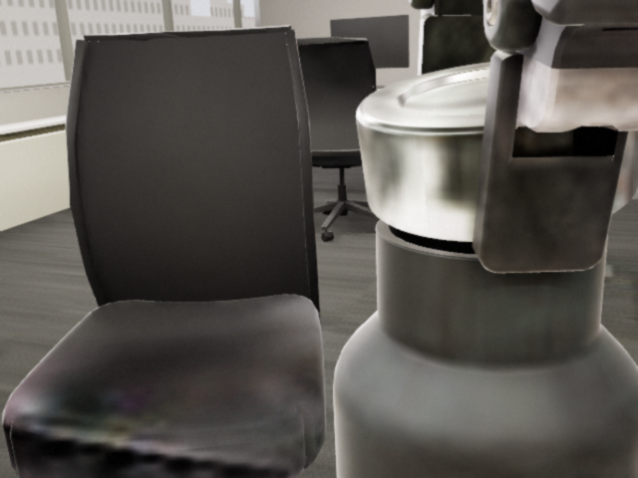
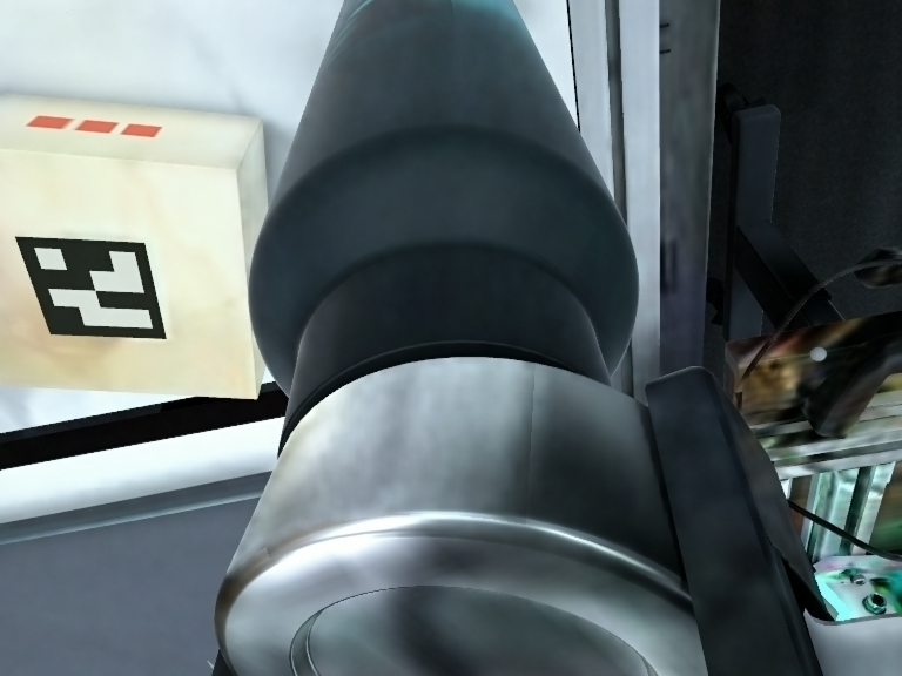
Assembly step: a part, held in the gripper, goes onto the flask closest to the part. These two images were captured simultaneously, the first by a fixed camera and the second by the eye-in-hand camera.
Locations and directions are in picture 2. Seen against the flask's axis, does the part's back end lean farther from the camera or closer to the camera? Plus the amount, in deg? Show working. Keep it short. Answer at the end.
Leading end at x=490, y=523
10 mm back along its center line: x=483, y=592
If it were straight, that would be at x=498, y=594
The difference has a component of 1.6 px closer to the camera
At about 4.54 px/mm, that's 1.6 / 4.54 = 0.4 mm
Its back end leans asin(0.4 / 10) = 2° that way, so its leading end points farther from the camera
Final answer: 2° closer

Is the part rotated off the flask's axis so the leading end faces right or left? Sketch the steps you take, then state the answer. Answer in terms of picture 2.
Leading end at x=490, y=523
10 mm back along its center line: x=483, y=592
If it were straight, that would be at x=498, y=594
The difference has a component of 15.0 px left
At about 8.42 px/mm, that's 15.0 / 8.42 = 1.8 mm
Its back end leans asin(1.8 / 10) = 10° that way, so its leading end points right
Final answer: Right

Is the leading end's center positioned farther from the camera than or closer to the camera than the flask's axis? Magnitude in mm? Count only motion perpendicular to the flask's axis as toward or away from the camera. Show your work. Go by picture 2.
Picture 2: leading end at x=490, y=523, flask at x=455, y=478
Picture 1: leading end at x=495, y=186, flask at x=487, y=223
Let g be the gap along the axis, d the offset away from picture 2's camera, and s the offset to the right in picture 2
s ≈ 4.2 mm
In picture 2 it looks 6.1 mm out along the axis: 0.77 g + 0.63 d - 0.02 s = 6.1
In picture 1 it looks 1.5 mm across the axis (right is positive): 0.97 d + 0.24 s = 1.5
Solving: g = 7.6 mm, d = 0.5 mm
Final answer: 0.5 mm farther

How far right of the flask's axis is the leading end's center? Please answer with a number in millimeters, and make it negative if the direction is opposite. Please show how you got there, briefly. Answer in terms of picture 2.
Leading end at x=490, y=523, flask at x=455, y=478
Gap along the axis ≈ 7.5 mm
Pushed straight on, it lands at x=485, y=478
Its miss has a component of 30.3 px right
Scale that way ≈ 7.19 px/mm
Offset = 30.3 / 7.19 = 4.2 mm
Final answer: 4.2
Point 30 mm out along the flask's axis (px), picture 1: x=491, y=83
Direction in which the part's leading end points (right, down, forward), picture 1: [0.16, 0.90, 0.41]
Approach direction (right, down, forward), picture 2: [-0.04, -0.62, 0.78]
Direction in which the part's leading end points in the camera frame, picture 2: [0.14, -0.60, 0.79]
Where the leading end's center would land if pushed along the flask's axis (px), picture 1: x=494, y=219

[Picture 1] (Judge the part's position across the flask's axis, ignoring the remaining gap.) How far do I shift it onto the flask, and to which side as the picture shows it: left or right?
1.5 mm to the left

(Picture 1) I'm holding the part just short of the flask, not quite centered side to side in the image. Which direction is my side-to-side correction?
Leftward.
